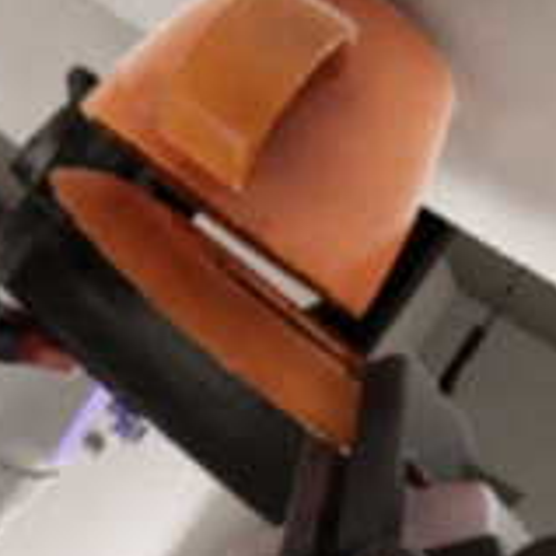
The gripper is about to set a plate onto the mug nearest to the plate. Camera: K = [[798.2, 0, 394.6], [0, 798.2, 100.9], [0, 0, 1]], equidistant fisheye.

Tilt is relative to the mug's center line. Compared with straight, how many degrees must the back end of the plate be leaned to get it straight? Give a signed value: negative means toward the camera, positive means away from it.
-3°
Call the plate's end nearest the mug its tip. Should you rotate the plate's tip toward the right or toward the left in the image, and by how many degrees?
Toward the left, 3°
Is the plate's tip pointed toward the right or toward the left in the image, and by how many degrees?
Toward the right, 3°
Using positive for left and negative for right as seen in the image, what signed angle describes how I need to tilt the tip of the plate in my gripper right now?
3°
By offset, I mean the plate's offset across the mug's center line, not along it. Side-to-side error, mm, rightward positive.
18.1 mm
